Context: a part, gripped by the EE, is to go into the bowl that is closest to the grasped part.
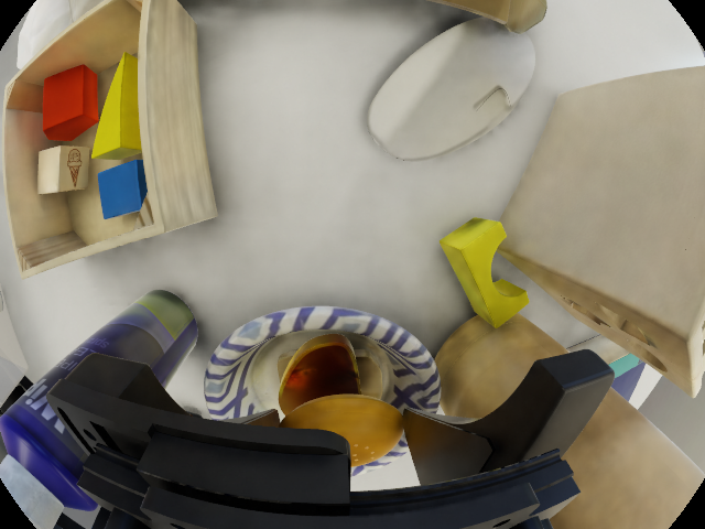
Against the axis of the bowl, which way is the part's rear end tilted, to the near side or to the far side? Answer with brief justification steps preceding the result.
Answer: If it were straight, the part would be seen about 49° from end-on
It's seen about 58° from end-on
Its rear end leans 58 - 49 = 9° to the far side, so its leading end points to the near side
So: Far side
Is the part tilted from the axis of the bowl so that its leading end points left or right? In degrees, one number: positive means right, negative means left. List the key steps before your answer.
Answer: Leading end at (339, 426)
10 mm back along its center line: (341, 441)
If it were straight, that would be at (340, 439)
The difference has a component of 0.3 px right
At about 1.78 px/mm, that's 0.3 / 1.78 = 0.2 mm
Its rear end leans asin(0.2 / 10) = 1° that way, so its leading end points left
So: -1
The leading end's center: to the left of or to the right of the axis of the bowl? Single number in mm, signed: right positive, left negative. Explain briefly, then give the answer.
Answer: Leading end at (339, 426), bowl at (322, 419)
Gap along the axis ≈ 7.8 mm
Pushed straight in, it lands at (338, 417)
Its miss has a component of 16.4 px right
Scale that way ≈ 1.64 px/mm
Offset = 16.4 / 1.64 = 10.0 mm
So: 10.0
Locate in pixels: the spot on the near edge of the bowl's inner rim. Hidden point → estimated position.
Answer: (316, 327)
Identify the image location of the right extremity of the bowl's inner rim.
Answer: (426, 410)
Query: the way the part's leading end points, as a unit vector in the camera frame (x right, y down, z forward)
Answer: [-0.11, -0.43, 0.90]
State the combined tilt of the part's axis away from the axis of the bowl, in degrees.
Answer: 10
